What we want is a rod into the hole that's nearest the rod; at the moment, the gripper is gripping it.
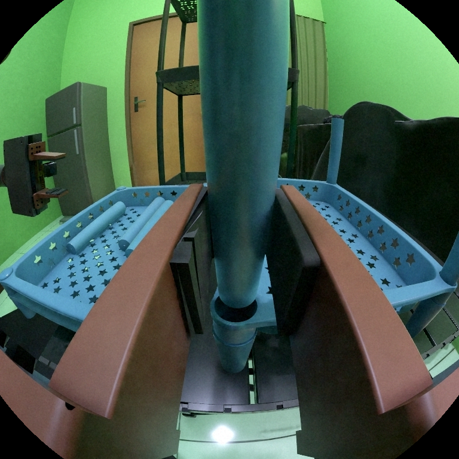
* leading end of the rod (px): (237, 292)
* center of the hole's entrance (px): (235, 304)
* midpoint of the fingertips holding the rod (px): (241, 221)
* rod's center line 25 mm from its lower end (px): (239, 256)
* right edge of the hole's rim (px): (257, 305)
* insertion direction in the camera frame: [0.00, 0.89, 0.47]
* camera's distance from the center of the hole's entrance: 9.0 cm
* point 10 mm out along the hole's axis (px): (236, 289)
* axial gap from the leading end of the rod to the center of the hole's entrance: 2.7 mm
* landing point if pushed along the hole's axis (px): (237, 296)

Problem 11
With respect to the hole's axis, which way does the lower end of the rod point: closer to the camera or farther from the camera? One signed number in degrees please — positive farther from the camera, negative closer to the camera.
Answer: +10.9

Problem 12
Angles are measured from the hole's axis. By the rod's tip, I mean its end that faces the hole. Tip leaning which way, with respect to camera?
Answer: Away from the camera.

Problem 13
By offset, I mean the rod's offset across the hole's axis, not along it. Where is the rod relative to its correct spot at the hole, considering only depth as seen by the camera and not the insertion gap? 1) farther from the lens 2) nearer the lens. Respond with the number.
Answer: 1

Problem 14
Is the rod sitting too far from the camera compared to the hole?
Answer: Yes

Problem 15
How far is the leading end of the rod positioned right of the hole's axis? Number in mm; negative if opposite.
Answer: +0.7
